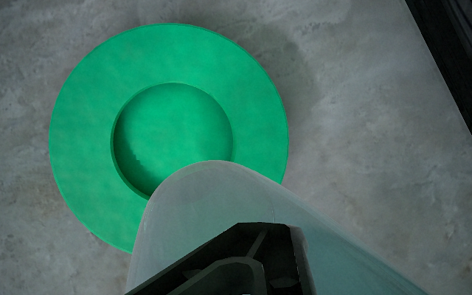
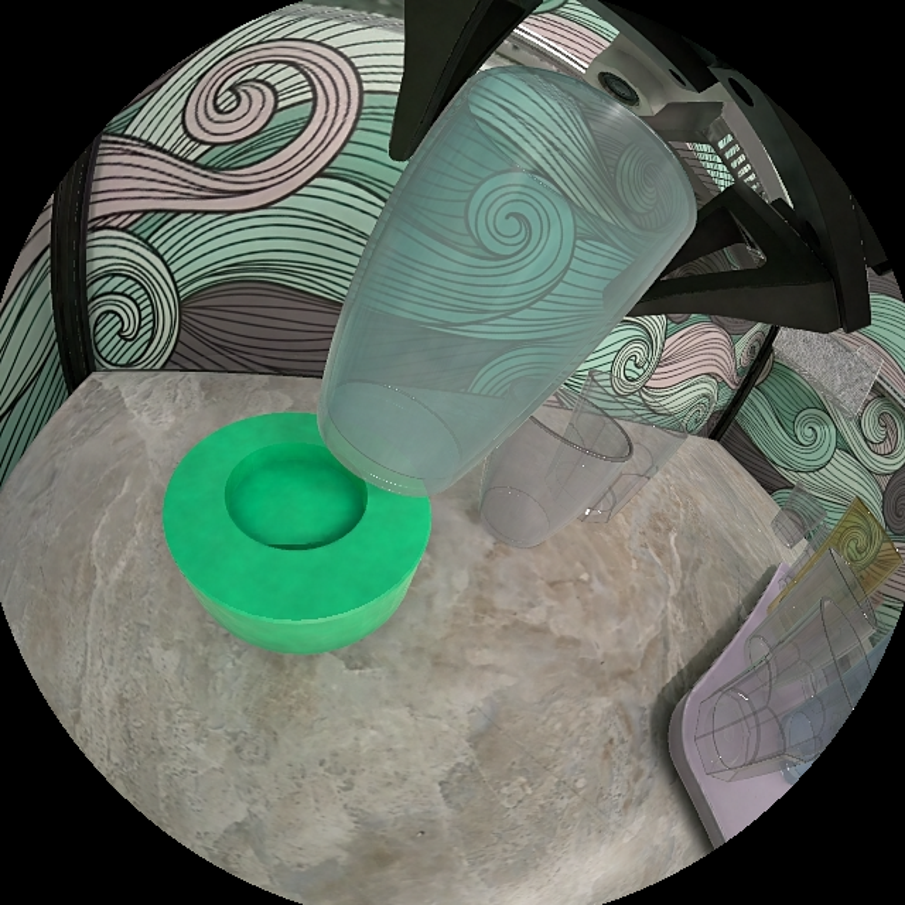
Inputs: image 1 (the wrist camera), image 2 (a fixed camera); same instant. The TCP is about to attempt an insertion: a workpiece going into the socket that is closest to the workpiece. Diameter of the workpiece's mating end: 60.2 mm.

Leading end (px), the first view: [209, 221]
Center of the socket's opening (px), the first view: [175, 143]
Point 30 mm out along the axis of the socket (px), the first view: [176, 147]
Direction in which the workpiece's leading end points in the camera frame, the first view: [-0.26, -0.29, 0.92]
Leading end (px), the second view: [389, 439]
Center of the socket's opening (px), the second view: [295, 488]
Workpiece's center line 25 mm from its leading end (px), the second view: [422, 383]
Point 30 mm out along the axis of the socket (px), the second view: [296, 429]
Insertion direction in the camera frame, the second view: [-0.30, 0.77, 0.56]
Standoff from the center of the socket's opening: 31.2 mm
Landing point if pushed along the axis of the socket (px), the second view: [375, 497]
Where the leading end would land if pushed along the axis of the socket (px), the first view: [202, 205]

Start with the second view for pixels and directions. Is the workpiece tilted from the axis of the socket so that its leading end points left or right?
Left

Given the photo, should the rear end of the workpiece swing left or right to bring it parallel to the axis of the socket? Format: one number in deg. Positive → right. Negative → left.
-14

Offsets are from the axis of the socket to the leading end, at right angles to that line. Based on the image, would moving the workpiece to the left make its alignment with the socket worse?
No
